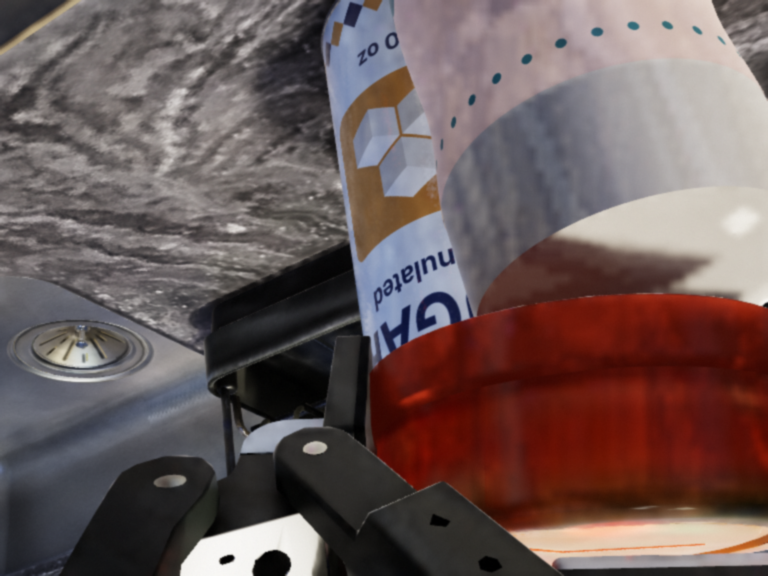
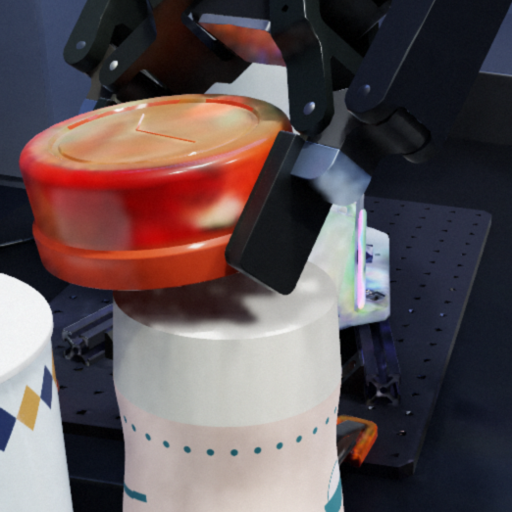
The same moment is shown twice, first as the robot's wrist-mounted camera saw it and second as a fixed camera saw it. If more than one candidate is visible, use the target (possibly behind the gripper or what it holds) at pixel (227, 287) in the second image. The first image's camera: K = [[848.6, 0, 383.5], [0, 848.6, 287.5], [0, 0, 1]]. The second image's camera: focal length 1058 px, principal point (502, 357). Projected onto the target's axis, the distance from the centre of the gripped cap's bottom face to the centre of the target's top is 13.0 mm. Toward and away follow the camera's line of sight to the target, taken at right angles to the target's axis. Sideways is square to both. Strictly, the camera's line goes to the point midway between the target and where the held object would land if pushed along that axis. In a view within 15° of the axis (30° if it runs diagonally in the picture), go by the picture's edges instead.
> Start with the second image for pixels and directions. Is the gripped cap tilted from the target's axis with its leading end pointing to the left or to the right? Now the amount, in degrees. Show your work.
Leading end at (181, 232)
30 mm back along its center line: (158, 131)
If it were straight, that would be at (175, 130)
The difference has a component of 16.8 px to the left
At about 3.84 px/mm, that's 16.8 / 3.84 = 4.4 mm
Its rear end leans asin(4.4 / 30) = 8° that way, so its leading end points to the right
Answer: 8° right
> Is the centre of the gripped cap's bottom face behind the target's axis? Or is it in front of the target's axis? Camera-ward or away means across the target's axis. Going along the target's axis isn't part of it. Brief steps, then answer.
The second image: leading end at (181, 232), target at (227, 287)
The first image: leading end at (575, 375), target at (641, 292)
Let g be the gap along the axis, d the offset away from the second image's camera, and s the offset to the right in the second image
s ≈ -12.1 mm
In the second image it looks 15.9 mm out along the axis: 0.9 g + 0.43 d + 0.01 s = 15.9
In the first image it looks 10.7 mm out along the axis: 0.9 g - 0.38 d - 0.24 s = 10.7
Solving: g = 12.9 mm, d = 10.2 mm
Answer: behind
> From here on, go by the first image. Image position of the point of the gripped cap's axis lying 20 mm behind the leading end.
(591, 486)
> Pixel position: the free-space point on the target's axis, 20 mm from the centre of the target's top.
(675, 390)
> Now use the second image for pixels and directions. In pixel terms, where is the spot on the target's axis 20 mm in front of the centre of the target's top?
(225, 222)
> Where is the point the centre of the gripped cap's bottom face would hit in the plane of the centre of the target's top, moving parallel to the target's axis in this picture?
(183, 273)
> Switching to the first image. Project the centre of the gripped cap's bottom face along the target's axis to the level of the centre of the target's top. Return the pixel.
(558, 313)
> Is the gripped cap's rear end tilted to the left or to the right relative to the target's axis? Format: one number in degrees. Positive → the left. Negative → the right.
8
